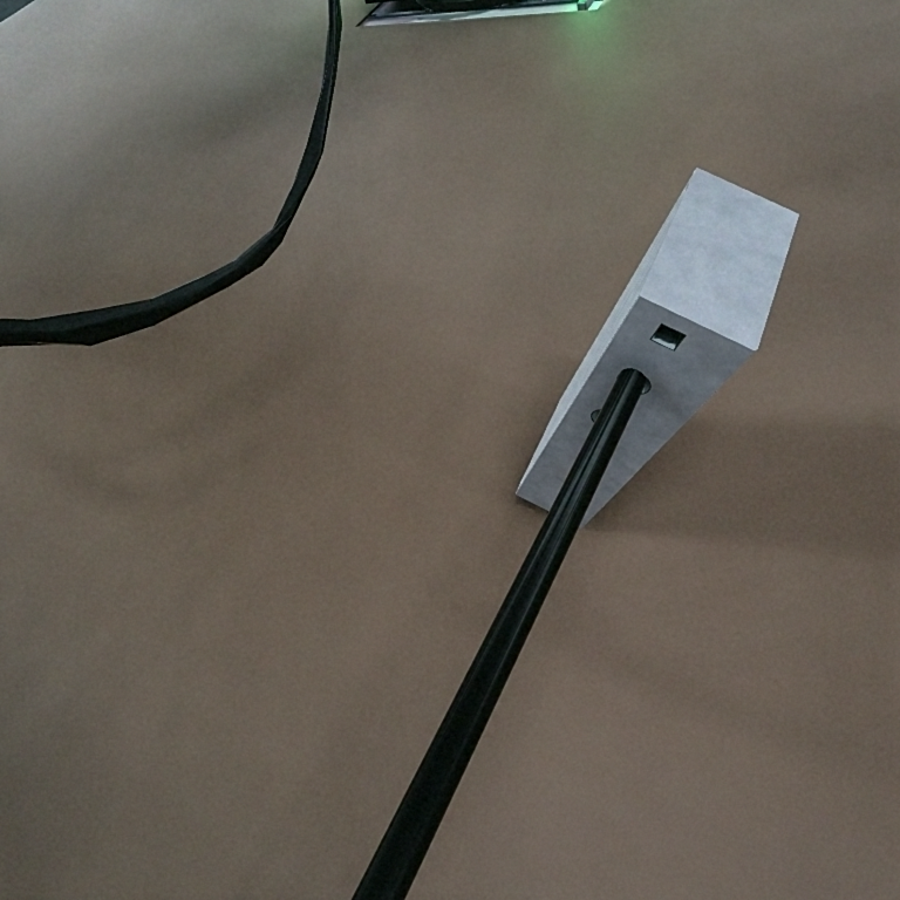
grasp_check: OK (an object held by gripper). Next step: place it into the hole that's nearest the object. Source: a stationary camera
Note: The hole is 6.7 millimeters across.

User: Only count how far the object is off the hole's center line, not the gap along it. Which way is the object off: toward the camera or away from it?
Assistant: Toward the camera, 3.5 mm.

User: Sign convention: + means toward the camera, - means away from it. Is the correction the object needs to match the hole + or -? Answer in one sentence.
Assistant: The correction is -.

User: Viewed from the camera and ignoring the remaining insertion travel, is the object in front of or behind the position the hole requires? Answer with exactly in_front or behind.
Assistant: in_front

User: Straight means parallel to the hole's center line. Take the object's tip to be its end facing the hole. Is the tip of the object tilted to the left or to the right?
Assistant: The tip is tilted to the right.

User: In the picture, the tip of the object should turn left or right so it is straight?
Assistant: left

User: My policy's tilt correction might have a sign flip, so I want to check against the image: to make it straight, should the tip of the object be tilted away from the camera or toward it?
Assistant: The tip should be tilted toward the camera.
